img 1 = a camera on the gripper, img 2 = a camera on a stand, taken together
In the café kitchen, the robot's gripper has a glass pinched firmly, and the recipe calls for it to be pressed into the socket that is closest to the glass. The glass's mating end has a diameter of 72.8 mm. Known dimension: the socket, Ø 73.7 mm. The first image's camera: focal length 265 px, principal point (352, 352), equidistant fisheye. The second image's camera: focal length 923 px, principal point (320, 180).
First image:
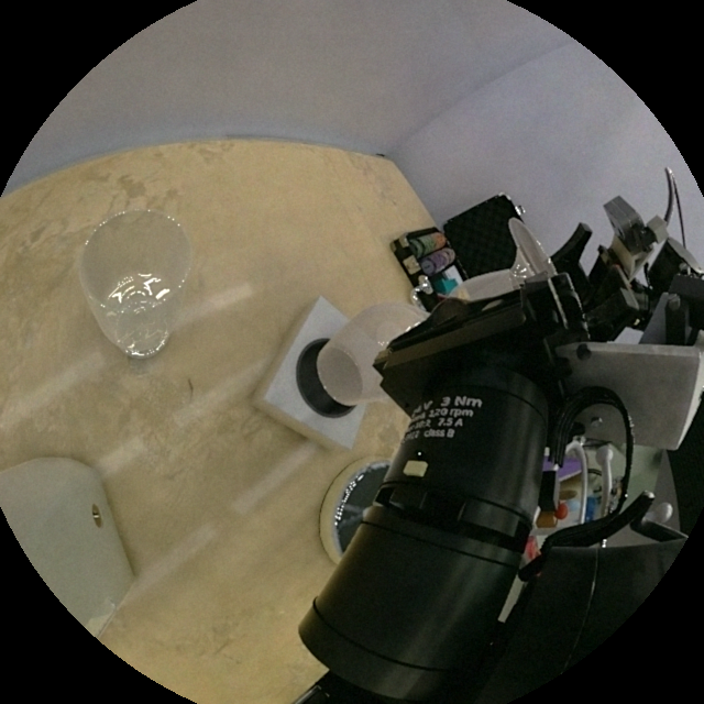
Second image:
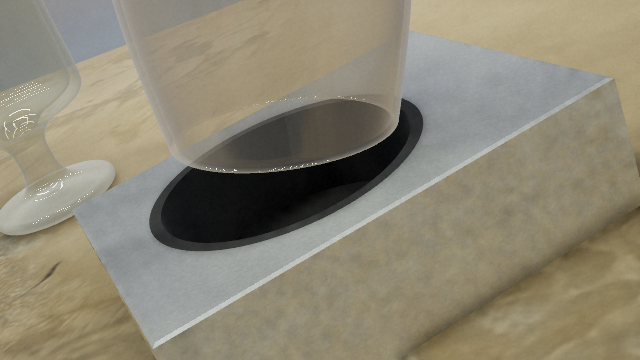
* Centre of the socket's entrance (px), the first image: (332, 377)
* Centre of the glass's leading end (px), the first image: (341, 374)
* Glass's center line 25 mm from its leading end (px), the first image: (360, 364)
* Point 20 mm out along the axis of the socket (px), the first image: (344, 373)
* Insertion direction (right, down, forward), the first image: [-0.64, 0.26, 0.73]
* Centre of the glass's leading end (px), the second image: (284, 132)
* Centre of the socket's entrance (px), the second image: (283, 164)
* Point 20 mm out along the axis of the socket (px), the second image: (255, 101)
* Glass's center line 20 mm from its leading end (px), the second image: (274, 60)
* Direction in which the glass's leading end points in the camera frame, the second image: [0.12, 0.93, 0.35]
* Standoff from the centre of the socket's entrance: 9.8 mm
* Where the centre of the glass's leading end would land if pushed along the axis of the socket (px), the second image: (297, 163)
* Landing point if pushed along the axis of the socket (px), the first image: (335, 376)

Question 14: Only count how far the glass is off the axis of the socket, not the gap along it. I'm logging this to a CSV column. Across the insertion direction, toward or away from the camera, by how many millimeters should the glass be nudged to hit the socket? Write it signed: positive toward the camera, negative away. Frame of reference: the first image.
4.7

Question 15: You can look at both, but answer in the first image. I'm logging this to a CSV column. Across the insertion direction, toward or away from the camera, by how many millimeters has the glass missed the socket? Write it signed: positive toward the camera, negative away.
-4.7

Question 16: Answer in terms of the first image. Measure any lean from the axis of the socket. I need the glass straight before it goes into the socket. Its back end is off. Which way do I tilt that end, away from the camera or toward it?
Toward the camera.

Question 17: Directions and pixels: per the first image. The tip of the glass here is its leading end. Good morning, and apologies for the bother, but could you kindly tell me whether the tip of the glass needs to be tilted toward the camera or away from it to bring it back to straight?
Away

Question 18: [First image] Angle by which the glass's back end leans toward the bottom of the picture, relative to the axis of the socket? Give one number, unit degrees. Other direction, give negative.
-9

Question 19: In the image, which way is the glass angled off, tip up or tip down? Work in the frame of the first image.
Tip down

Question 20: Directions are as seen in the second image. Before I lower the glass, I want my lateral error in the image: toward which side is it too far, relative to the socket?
The right.

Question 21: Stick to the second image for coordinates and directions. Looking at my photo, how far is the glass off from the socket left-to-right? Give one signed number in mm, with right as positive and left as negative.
+3.8 mm
